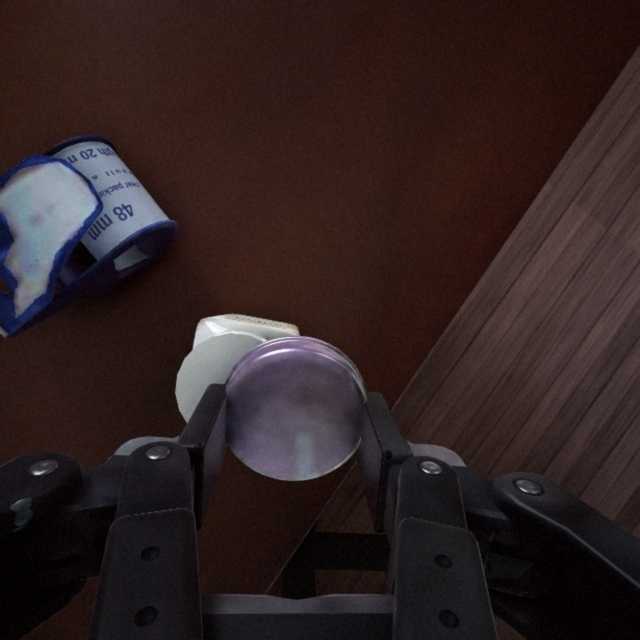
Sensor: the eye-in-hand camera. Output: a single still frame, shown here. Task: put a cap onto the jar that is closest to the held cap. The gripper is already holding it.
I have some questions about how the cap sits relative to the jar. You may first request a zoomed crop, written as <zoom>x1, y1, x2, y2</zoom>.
<zoom>80, 260, 460, 640</zoom>
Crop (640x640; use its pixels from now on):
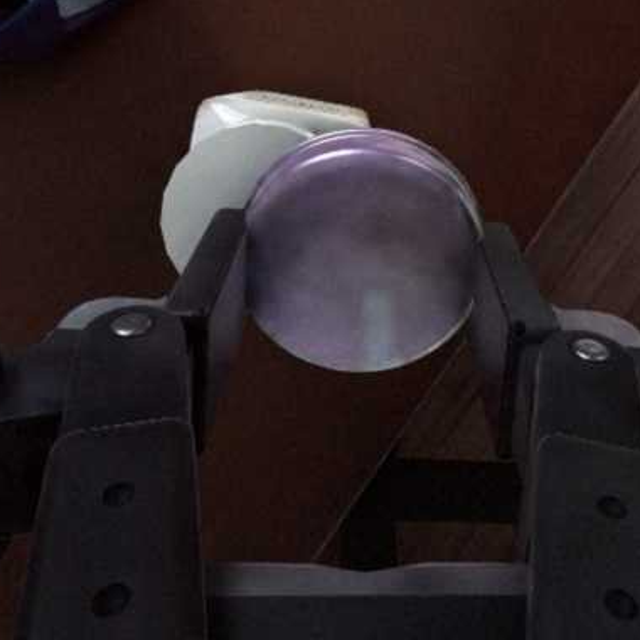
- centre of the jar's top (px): (258, 218)
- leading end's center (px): (362, 240)
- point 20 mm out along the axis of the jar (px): (241, 241)
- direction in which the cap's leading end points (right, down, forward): [-0.05, -0.26, 0.96]

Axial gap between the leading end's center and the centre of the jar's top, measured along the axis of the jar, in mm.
Hard to tell when looking along the axis: probably 9 to 25 mm. A look from the side would help.
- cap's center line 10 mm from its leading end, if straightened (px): (362, 253)

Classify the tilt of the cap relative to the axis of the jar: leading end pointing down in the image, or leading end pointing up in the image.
up

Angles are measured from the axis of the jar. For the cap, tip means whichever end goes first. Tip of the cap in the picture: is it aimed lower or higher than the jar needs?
higher

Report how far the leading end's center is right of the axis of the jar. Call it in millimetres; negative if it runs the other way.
21.0

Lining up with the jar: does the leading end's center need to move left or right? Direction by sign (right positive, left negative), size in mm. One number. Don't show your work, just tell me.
-21.0

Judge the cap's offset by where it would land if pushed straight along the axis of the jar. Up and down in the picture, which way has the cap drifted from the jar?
Down
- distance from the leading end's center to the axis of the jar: 21.1 mm
